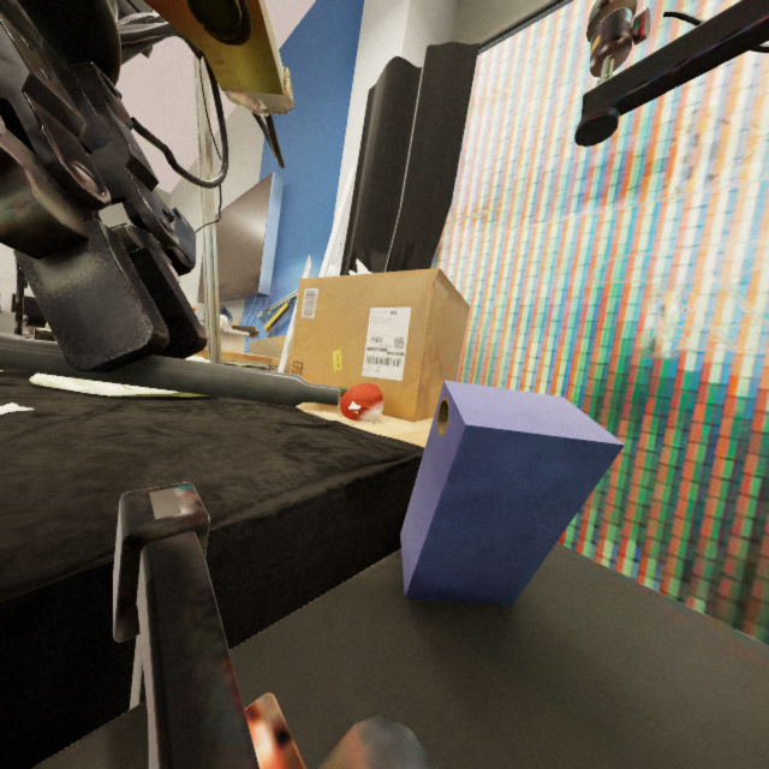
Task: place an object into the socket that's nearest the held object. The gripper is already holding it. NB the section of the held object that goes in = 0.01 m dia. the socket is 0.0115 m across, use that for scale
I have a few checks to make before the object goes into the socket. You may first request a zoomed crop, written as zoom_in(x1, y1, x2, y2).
zoom_in(180, 210, 550, 580)
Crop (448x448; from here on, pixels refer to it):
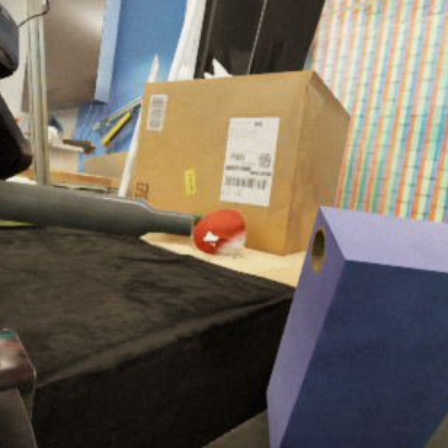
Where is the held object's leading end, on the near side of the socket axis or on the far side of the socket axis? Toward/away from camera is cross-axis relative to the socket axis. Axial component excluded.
Near side
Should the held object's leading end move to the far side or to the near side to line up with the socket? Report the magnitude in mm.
Far side, 8.2 mm
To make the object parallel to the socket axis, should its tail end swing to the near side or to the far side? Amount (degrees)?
Near side, 1°
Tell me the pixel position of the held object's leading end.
(192, 225)
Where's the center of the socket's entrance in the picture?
(317, 249)
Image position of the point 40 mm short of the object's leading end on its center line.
(34, 204)
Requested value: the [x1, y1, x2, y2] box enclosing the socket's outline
[311, 229, 324, 268]
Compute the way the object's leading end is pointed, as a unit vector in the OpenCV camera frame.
[0.99, 0.14, 0.06]
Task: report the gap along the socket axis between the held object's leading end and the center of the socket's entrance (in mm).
36.4 mm
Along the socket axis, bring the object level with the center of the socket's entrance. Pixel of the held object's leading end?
(328, 243)
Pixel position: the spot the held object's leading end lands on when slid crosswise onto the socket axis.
(193, 233)
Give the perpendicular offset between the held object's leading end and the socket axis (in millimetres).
8.4 mm
